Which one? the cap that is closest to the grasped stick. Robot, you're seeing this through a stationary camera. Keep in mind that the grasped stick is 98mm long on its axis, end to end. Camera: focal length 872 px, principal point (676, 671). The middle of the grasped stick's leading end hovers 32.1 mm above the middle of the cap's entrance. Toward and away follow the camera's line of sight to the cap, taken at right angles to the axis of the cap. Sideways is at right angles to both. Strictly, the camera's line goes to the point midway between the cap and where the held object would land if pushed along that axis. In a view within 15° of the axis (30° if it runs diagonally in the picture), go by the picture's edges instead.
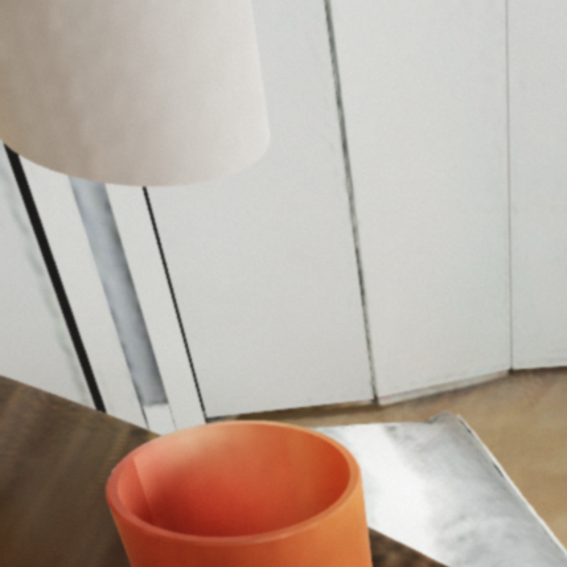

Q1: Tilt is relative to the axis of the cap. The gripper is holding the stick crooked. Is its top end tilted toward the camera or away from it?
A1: toward
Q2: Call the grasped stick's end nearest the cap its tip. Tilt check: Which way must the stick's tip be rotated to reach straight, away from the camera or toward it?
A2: The tip must be rotated 11° toward the camera.
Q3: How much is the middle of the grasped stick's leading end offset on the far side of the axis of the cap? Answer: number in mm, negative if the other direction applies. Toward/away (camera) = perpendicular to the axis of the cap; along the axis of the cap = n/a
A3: +11.5
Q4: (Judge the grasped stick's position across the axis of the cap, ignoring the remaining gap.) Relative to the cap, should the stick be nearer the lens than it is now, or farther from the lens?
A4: Nearer
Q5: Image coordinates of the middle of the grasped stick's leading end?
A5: (137, 123)
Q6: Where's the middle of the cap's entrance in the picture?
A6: (238, 475)
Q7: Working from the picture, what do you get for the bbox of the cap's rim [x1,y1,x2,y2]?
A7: [117, 423, 350, 537]
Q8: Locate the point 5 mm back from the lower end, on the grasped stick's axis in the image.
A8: (122, 65)
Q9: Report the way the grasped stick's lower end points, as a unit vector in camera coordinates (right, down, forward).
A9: [-0.21, 0.58, 0.78]
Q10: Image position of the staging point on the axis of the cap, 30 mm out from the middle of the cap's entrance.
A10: (170, 185)
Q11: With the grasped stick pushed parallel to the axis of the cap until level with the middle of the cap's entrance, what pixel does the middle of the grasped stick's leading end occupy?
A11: (213, 428)
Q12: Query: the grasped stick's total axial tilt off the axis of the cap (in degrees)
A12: 11 degrees
